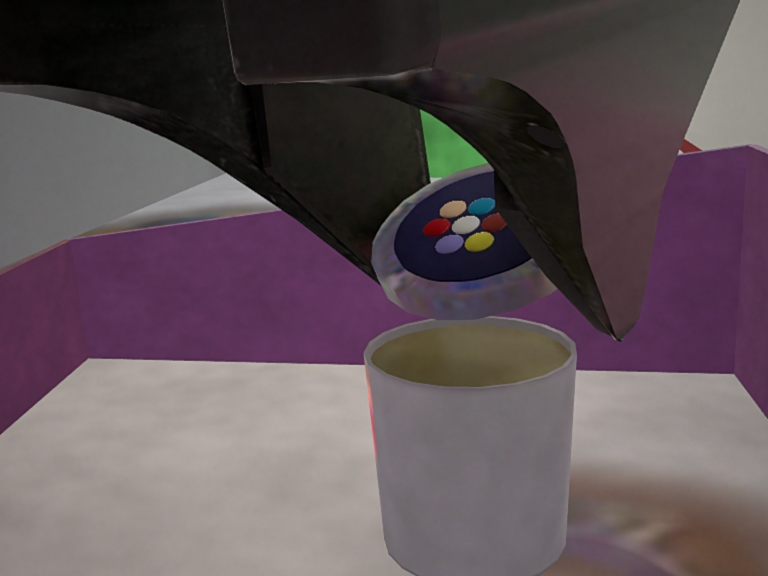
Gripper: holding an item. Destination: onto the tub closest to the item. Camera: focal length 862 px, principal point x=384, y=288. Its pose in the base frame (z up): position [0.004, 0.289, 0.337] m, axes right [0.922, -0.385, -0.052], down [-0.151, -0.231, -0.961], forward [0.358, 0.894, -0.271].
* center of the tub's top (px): x=469, y=347
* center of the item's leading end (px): x=486, y=242
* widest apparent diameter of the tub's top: 137 px
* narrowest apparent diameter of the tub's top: 46 px
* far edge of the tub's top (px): x=469, y=326
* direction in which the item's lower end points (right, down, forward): [0.32, 0.75, 0.57]
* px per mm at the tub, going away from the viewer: 1.6
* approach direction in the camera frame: [0.05, 0.96, 0.27]
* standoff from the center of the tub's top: 2.06 cm
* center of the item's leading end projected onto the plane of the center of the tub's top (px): x=488, y=335
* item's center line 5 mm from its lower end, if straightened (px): x=486, y=219

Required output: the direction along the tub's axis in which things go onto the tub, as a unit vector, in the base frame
[0.00, 0.00, -1.00]

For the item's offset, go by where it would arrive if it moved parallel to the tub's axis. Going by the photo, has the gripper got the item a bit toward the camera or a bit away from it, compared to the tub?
A bit away from the camera, 7.5 mm.

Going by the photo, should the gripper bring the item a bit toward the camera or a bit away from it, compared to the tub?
A bit toward the camera, 7.5 mm.

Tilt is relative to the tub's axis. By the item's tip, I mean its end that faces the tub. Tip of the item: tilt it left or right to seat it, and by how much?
Left by 14°

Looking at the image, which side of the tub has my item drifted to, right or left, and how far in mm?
Right, 4.1 mm

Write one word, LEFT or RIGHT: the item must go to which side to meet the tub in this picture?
LEFT

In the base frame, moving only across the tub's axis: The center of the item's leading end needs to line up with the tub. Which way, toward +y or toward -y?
-y

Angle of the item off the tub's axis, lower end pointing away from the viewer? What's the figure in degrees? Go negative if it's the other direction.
23
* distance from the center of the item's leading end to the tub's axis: 0.85 cm
